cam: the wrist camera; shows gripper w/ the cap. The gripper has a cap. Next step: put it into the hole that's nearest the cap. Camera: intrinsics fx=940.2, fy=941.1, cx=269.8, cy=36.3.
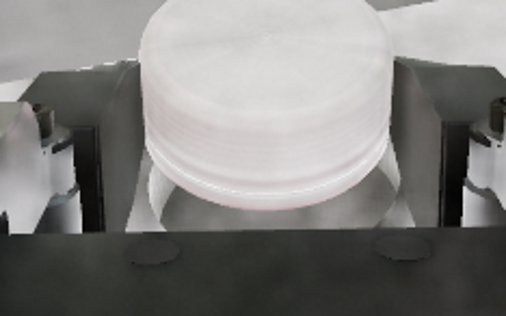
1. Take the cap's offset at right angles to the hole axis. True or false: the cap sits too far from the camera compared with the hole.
True
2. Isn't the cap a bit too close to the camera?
No
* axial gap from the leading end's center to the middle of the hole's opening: 6 mm
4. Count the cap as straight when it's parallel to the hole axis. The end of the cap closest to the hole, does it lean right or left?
It leans left.
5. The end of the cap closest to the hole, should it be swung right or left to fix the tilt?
It should be swung right.
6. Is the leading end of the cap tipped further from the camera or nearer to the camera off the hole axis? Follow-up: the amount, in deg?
4.1° further
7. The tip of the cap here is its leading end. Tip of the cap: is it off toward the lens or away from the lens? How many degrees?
Away from the lens, 4.1°
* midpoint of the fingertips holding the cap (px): (265, 65)
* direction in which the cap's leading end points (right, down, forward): [0.00, 0.78, 0.62]
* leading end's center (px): (266, 119)
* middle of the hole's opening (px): (273, 169)
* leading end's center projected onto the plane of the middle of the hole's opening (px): (269, 147)
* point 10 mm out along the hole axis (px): (268, 125)
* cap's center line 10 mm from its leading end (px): (266, 75)
